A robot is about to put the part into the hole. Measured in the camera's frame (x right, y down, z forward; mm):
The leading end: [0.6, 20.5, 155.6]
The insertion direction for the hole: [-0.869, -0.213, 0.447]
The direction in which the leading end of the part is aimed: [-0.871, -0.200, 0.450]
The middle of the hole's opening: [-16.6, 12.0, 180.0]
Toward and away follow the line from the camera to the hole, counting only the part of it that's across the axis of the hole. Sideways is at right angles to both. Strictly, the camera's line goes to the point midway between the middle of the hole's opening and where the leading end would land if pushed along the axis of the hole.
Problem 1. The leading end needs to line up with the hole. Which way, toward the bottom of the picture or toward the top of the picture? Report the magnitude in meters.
0.0057 m up
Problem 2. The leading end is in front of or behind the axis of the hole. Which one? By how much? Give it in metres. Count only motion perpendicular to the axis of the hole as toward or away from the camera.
0.0129 m in front
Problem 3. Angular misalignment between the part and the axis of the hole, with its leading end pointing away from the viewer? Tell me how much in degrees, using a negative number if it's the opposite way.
0
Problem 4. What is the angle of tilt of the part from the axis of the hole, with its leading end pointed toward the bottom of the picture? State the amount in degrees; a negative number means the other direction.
+1
